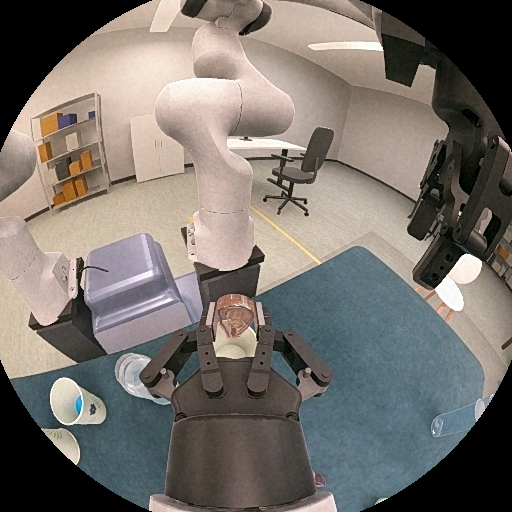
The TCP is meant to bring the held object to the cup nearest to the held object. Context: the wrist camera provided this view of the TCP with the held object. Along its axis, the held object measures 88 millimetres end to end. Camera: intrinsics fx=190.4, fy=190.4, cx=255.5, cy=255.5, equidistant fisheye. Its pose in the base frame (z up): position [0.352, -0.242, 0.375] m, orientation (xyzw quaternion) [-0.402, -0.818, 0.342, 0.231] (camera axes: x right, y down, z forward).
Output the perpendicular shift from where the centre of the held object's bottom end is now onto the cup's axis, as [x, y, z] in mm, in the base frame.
[4.4, 3.2, 0.0]
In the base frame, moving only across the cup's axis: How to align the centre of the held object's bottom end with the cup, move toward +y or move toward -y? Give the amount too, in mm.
+y, 3.2 mm
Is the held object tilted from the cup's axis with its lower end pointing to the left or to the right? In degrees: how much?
left, 3°
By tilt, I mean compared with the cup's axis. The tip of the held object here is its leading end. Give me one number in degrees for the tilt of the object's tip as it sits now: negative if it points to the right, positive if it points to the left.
+3°
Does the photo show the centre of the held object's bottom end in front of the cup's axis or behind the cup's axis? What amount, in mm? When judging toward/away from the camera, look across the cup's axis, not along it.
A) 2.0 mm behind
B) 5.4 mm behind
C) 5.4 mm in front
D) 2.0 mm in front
B
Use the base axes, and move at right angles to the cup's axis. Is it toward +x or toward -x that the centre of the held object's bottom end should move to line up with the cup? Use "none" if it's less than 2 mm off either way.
+x
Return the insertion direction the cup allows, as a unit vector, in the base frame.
[0.00, 0.00, -1.00]
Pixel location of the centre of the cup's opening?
[230, 343]
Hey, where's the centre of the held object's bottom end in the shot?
[230, 335]
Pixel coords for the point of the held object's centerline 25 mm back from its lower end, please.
[231, 327]
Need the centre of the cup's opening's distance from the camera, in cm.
27.1 cm
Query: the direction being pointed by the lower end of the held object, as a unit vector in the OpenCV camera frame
[-0.16, 0.73, 0.66]
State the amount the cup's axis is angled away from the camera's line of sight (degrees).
22°
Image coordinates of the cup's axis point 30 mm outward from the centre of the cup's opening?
[230, 334]
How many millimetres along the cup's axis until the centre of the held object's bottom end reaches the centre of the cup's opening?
Unclear at this size: probably 10 to 38 mm. A closer look would help.
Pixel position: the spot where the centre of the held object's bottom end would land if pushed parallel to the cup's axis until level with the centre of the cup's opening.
[230, 339]
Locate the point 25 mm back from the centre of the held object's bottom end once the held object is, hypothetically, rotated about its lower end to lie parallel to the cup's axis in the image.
[230, 327]
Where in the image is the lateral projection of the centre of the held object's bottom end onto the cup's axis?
[230, 339]
